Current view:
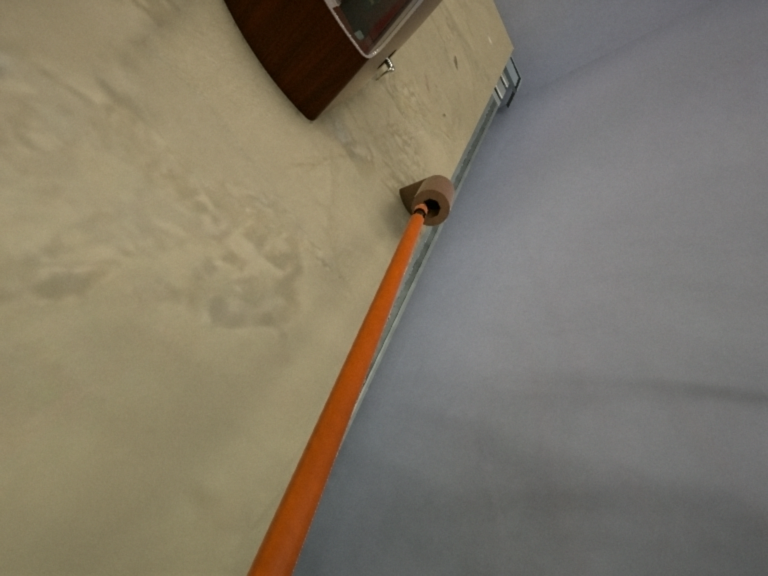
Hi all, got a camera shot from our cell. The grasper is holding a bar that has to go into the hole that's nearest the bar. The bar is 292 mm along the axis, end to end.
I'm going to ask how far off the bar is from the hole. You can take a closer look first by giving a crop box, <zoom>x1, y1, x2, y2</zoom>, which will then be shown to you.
<zoom>380, 150, 480, 250</zoom>
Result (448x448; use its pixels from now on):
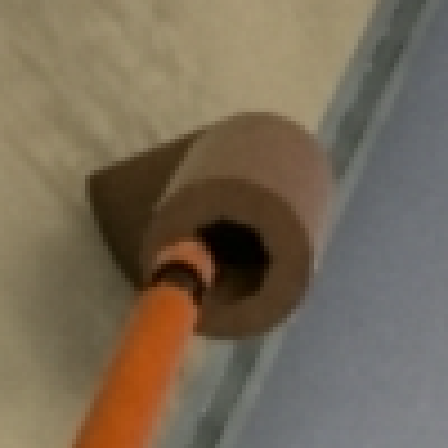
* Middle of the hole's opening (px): (225, 262)
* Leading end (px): (191, 252)
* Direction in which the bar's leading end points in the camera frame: [0.25, -0.57, 0.78]
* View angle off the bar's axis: 23 deg
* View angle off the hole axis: 22 deg
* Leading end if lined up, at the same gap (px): (215, 285)
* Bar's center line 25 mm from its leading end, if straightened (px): (163, 311)
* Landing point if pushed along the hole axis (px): (202, 229)
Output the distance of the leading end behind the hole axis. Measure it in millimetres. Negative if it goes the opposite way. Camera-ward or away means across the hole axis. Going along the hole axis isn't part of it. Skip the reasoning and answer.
-3.5
